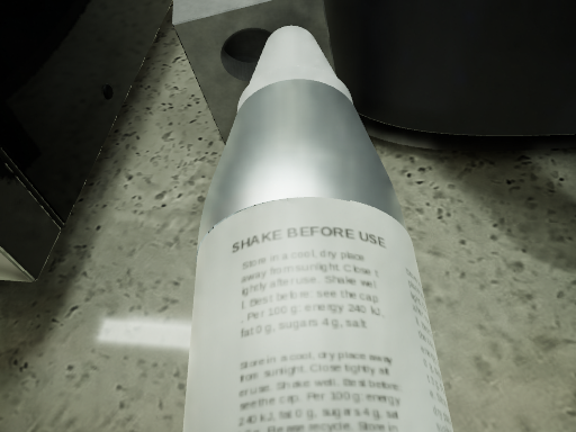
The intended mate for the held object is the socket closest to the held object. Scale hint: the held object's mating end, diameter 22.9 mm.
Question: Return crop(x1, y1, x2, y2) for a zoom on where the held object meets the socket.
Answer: crop(210, 0, 480, 270)
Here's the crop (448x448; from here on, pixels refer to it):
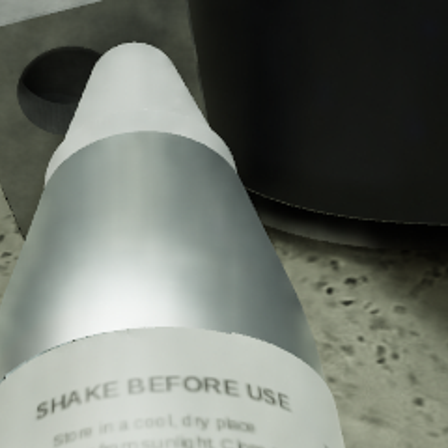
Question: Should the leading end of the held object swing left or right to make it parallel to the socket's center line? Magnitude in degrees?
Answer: Left, 4 deg
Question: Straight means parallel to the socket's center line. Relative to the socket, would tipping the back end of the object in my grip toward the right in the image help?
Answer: Yes
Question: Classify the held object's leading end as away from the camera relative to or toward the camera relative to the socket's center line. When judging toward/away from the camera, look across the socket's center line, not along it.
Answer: Toward
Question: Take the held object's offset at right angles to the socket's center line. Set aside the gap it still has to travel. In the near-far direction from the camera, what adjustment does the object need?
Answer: Move it farther from the camera.
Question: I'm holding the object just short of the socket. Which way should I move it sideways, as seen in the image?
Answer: Left.
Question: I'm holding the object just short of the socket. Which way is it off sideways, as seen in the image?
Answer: Right.
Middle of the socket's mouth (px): (70, 92)
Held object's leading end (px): (133, 73)
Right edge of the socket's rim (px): (122, 85)
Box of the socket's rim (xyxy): [17, 46, 122, 135]
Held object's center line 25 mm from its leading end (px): (138, 148)
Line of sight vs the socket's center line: 35 deg
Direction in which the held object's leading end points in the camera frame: [-0.03, -0.79, 0.61]
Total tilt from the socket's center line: 4 deg
